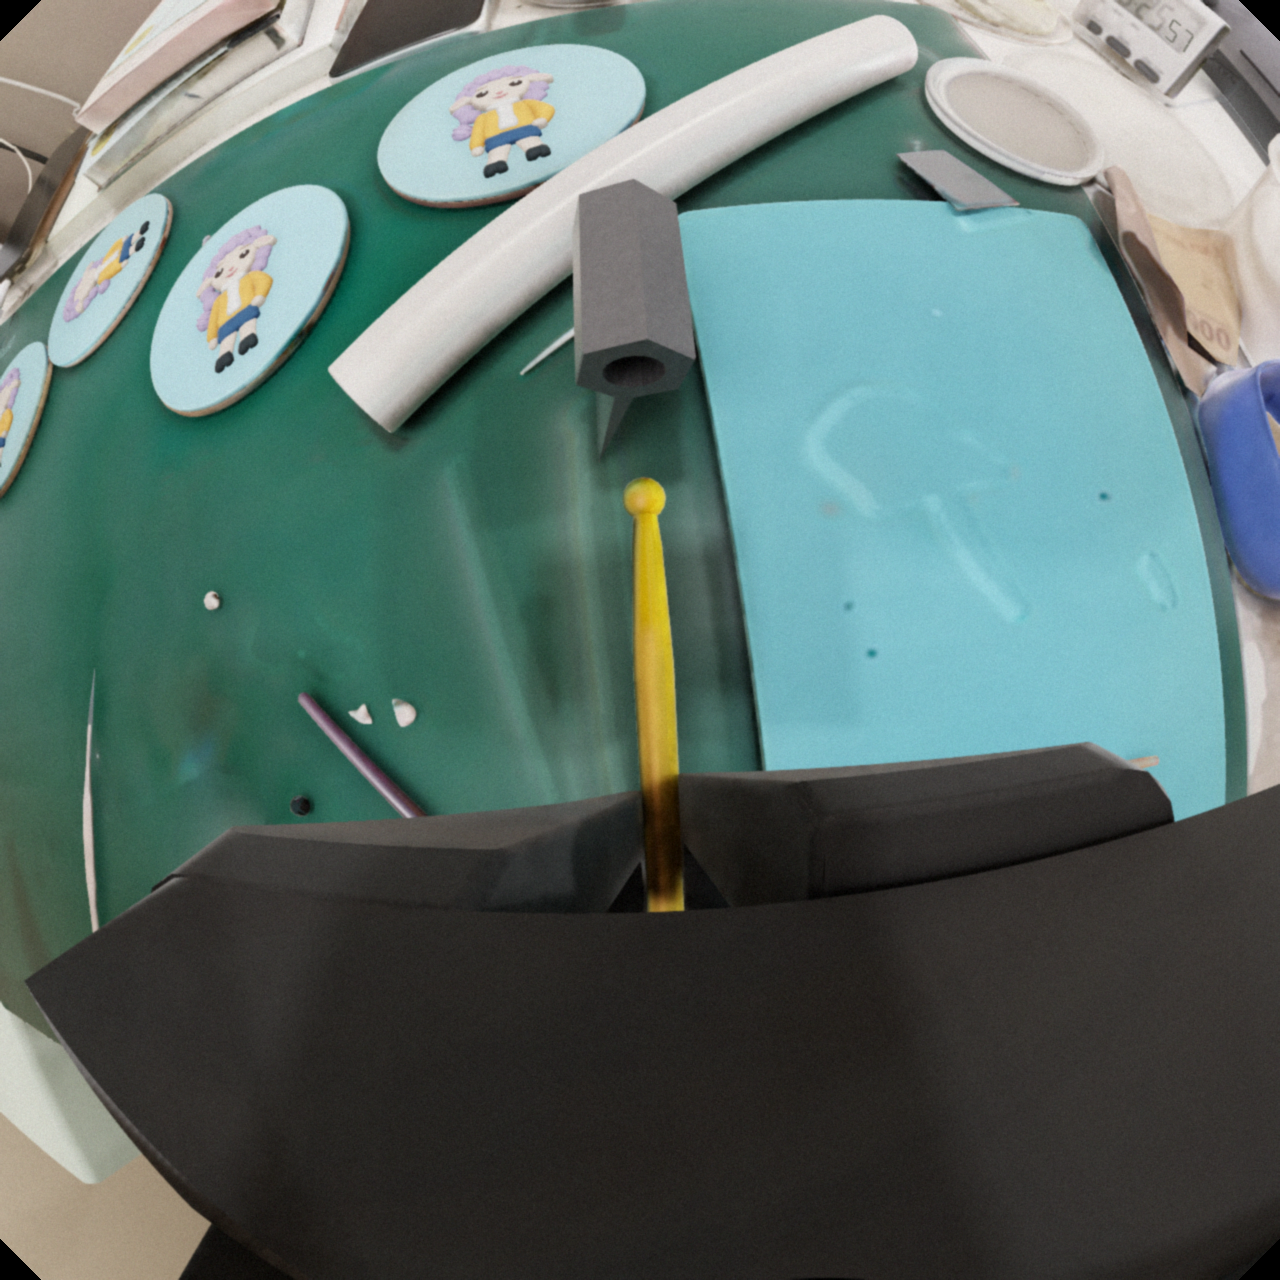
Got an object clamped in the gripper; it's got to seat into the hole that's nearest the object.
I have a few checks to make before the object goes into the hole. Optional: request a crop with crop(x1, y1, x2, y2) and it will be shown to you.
crop(390, 280, 810, 700)
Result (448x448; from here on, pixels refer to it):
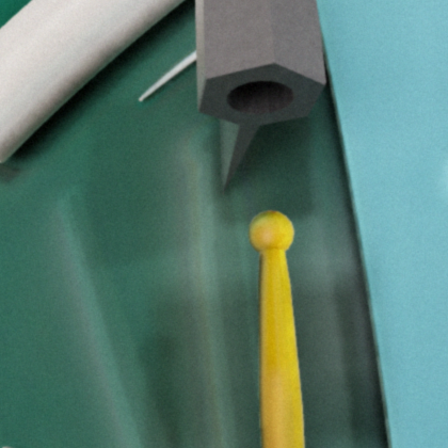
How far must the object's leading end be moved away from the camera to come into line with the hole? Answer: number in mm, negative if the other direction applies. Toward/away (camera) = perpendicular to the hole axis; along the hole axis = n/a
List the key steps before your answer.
Leading end at x=269, y=211, hole at x=260, y=98
Gap along the axis ≈ 19.6 mm
Pushed straight in, it lands at x=262, y=102
Its miss has a component of 4.7 px away from the camera
Scale that way ≈ 2.92 px/mm
Offset = 4.7 / 2.92 = 1.6 mm
Answer: -1.6
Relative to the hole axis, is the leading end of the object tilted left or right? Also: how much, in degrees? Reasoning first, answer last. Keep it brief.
Leading end at x=269, y=211
30 mm back along its center line: x=280, y=403
If it were straight, that would be at x=282, y=403
The difference has a component of 1.3 px left
At about 6.68 px/mm, that's 1.3 / 6.68 = 0.2 mm
Its tail end leans asin(0.2 / 30) = 0° that way
Answer: 0°
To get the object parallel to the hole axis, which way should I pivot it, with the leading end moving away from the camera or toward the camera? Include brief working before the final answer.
If it were straight, the object would be seen about 70° from end-on
It's seen about 73° from end-on
Its tail end leans 73 - 70 = 3° away from the camera, so its leading end points toward the camera
Answer: away
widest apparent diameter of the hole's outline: 67 px
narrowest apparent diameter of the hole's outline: 33 px
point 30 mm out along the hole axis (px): x=272, y=272
